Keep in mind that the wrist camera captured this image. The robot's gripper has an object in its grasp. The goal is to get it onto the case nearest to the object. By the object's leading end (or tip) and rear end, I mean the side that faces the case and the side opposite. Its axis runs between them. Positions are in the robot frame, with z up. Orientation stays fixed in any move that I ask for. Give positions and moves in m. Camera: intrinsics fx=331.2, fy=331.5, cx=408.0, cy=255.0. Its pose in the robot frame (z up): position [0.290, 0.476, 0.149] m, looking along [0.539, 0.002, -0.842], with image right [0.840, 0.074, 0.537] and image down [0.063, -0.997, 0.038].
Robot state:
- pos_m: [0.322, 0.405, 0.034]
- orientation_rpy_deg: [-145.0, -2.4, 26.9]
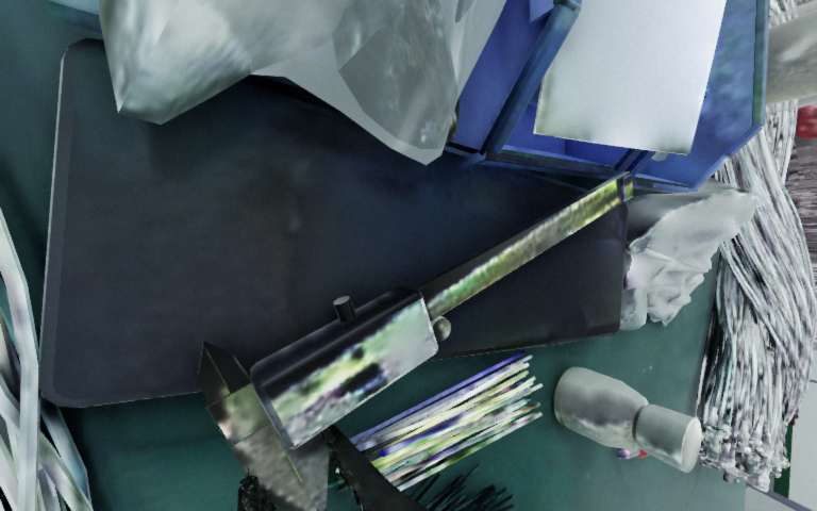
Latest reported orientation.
[-145.0, -2.4, 26.9]

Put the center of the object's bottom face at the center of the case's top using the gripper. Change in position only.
[0.000, 0.004, -0.011]

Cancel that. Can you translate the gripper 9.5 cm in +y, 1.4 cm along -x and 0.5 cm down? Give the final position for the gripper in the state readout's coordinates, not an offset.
[0.308, 0.500, 0.029]
